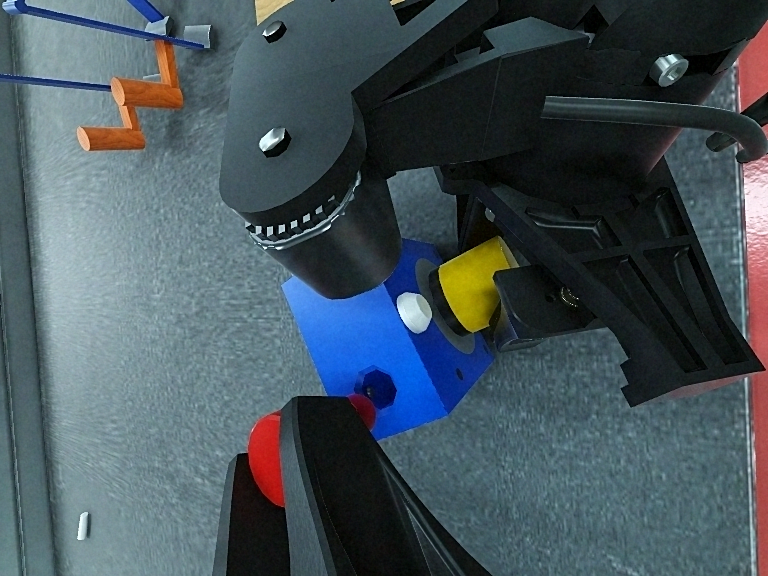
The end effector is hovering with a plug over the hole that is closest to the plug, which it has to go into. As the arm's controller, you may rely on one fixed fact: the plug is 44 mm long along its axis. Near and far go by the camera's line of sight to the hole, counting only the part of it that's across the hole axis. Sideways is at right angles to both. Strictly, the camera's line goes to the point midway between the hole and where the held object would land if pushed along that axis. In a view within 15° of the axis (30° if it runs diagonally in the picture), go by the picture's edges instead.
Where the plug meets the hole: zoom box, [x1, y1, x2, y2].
[220, 260, 450, 490]
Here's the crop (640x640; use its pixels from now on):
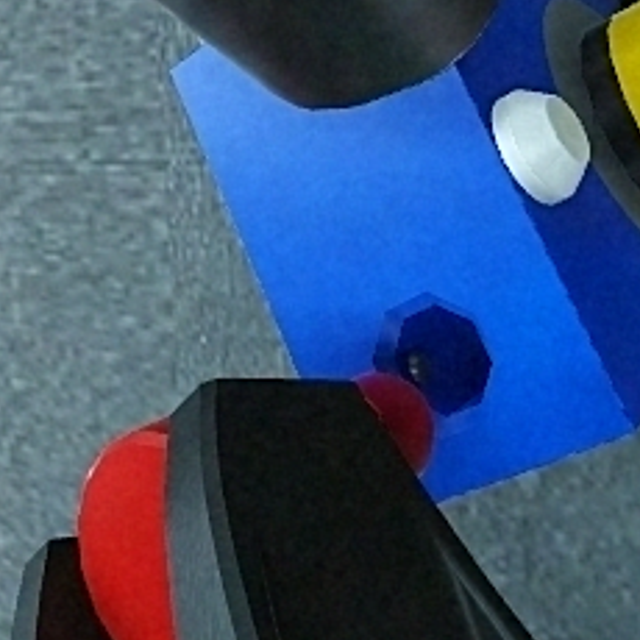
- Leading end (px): (399, 420)
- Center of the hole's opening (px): (434, 364)
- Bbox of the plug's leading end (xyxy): [360, 372, 439, 468]
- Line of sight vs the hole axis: 36°
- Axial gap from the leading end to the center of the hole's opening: 18 mm
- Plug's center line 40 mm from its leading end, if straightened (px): (195, 558)
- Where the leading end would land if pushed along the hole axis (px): (459, 379)

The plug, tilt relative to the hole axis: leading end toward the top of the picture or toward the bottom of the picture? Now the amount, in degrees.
Down, 2°

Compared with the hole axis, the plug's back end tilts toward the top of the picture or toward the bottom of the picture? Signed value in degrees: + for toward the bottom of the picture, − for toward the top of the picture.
-2

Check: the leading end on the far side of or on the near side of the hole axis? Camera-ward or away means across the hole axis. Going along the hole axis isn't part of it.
Near side

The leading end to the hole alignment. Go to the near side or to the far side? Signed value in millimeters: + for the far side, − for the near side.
+3
